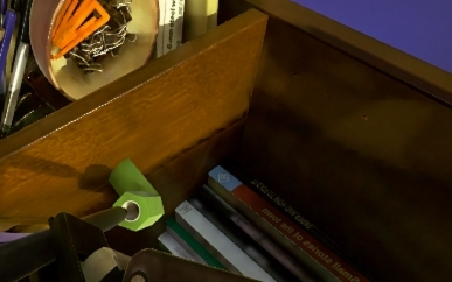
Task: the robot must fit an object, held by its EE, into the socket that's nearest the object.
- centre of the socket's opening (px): [130, 211]
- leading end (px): [123, 212]
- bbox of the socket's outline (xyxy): [121, 201, 139, 220]
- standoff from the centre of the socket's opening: 8 mm
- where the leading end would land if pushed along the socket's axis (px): [128, 211]

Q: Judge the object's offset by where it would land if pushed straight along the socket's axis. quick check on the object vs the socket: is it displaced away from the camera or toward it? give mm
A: away from the camera, 2 mm

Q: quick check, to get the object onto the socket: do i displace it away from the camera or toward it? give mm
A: toward the camera, 2 mm

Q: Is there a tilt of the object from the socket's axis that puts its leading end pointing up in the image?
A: yes

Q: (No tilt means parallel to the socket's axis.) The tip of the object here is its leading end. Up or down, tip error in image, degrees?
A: Up 5°

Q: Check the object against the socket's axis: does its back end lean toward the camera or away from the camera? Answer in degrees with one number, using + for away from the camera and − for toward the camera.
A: -3

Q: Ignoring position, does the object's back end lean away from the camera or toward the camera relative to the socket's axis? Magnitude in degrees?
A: toward, 3 degrees
